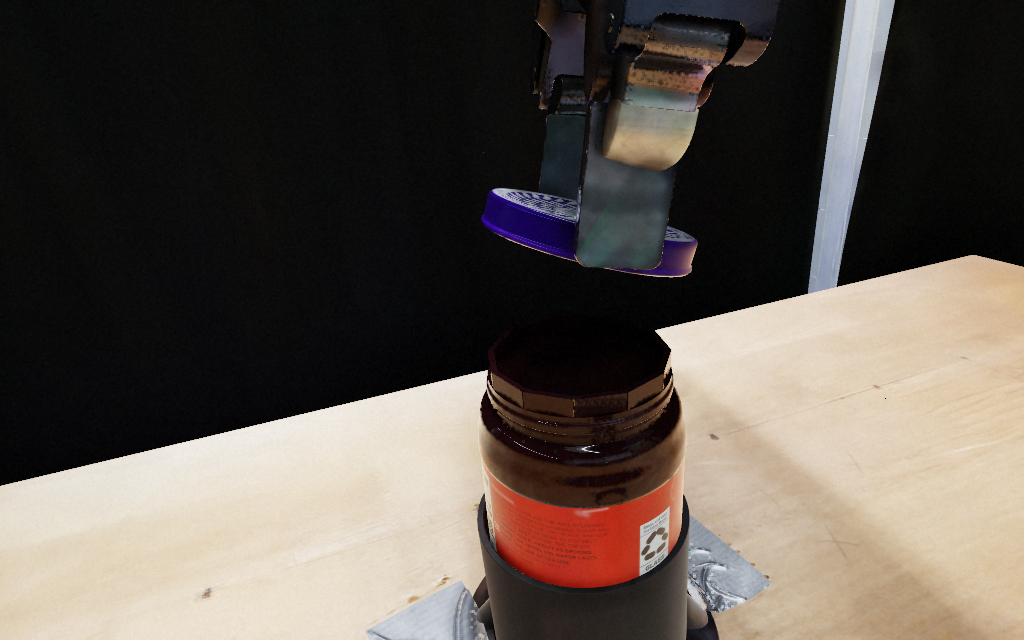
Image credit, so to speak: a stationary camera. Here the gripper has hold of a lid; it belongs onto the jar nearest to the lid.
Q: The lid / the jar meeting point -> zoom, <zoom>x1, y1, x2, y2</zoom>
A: <zoom>420, 90, 820, 490</zoom>
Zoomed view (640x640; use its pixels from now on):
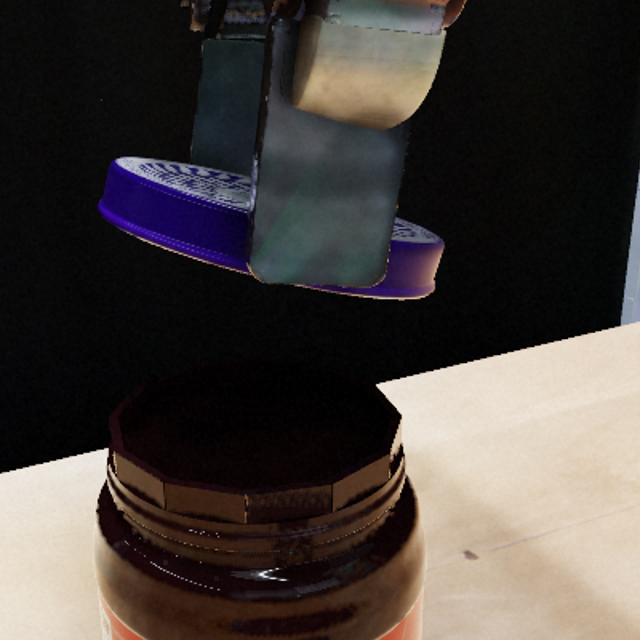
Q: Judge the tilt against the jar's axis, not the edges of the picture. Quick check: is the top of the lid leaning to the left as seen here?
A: No.
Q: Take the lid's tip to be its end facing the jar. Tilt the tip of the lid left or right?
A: Right
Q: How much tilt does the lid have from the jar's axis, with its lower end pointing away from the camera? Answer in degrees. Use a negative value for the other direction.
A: -7
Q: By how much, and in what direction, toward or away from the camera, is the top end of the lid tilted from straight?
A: 7° away from the camera
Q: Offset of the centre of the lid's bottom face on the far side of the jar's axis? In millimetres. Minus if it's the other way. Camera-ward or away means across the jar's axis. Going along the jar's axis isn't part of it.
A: 6.5
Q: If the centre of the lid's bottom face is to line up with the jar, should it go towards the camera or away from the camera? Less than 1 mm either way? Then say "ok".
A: towards
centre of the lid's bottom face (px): (263, 245)
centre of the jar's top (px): (251, 416)
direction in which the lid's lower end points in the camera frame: [-0.21, 0.93, 0.31]
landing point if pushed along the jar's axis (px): (267, 401)
